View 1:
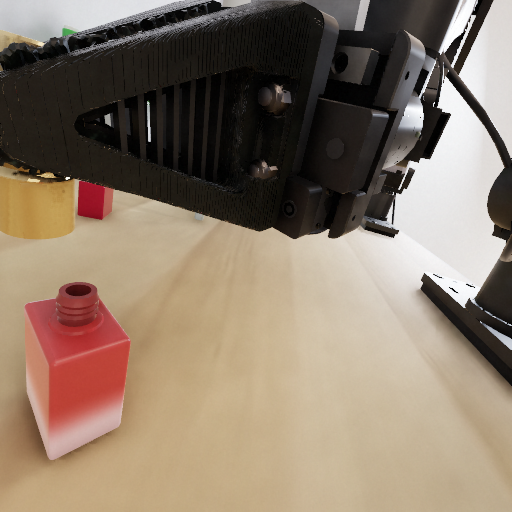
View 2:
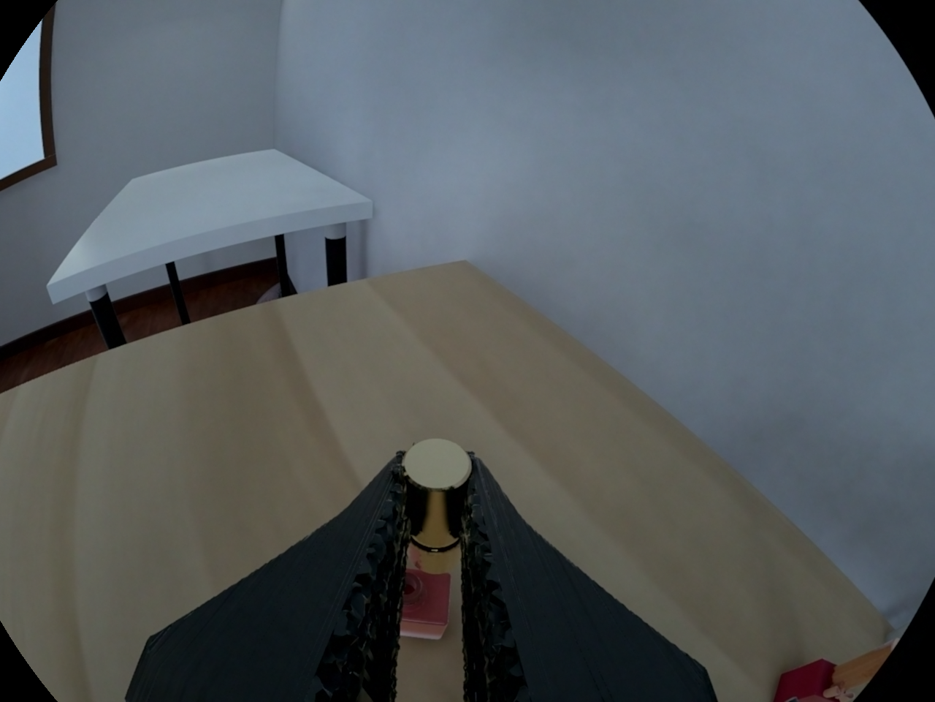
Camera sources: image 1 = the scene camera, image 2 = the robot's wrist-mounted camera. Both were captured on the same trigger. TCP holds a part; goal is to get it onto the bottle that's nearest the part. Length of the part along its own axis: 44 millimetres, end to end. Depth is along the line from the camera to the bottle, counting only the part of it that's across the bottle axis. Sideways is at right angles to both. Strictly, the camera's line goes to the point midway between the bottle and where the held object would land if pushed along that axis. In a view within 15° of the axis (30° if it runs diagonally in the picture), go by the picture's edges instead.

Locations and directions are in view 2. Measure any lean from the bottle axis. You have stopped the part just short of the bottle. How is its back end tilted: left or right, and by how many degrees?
Left, 4°
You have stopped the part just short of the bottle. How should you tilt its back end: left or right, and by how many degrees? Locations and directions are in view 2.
Right, 4°
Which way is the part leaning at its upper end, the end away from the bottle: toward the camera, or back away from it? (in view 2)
Back away from it
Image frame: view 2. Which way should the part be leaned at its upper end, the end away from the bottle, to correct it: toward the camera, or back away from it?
Toward the camera
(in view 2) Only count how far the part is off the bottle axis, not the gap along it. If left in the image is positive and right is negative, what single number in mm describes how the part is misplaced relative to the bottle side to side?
-8.6 mm
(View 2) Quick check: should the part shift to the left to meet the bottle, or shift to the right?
It should shift to the left.
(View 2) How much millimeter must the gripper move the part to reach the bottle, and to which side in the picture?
8.6 mm to the left
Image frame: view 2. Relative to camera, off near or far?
Far
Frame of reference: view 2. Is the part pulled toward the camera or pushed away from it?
pushed
